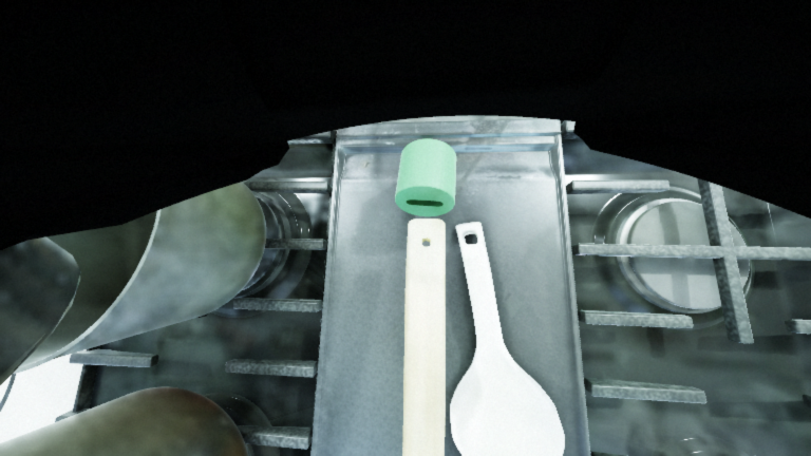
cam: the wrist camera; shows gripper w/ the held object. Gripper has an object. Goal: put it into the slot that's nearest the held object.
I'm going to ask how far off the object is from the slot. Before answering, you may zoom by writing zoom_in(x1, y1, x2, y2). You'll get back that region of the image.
zoom_in(360, 140, 600, 380)
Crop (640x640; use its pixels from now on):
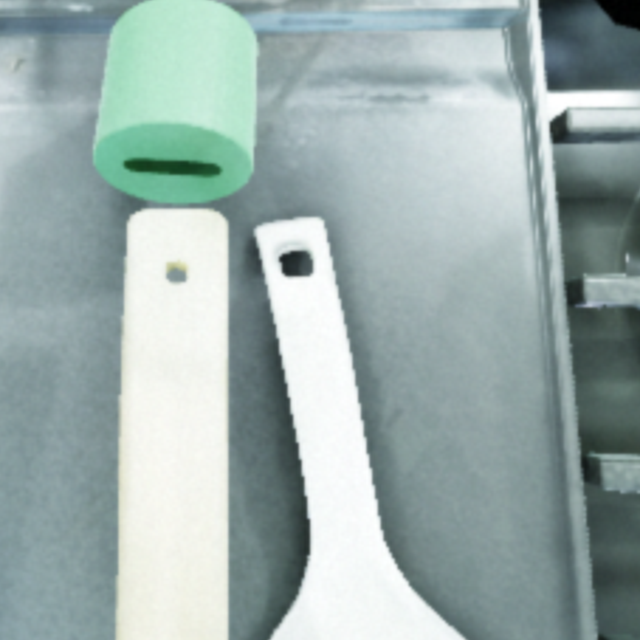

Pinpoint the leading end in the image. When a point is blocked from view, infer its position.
[177, 213]

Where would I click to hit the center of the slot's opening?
[171, 167]

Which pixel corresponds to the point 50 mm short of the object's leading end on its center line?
[176, 403]

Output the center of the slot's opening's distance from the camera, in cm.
19.1 cm

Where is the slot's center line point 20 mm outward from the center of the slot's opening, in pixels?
[166, 230]

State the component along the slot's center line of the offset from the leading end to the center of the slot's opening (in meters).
0.018 m

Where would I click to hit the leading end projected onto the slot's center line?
[166, 222]

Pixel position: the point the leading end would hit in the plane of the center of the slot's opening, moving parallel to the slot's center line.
[182, 156]

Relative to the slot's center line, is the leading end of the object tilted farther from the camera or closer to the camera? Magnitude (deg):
closer, 0.6°

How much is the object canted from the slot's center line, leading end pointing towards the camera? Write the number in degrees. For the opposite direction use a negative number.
+0.6

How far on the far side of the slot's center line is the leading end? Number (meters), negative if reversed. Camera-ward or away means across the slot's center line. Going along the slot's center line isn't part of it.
-0.006

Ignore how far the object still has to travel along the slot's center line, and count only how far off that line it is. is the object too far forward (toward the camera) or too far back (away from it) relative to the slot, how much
too far forward, 6 mm
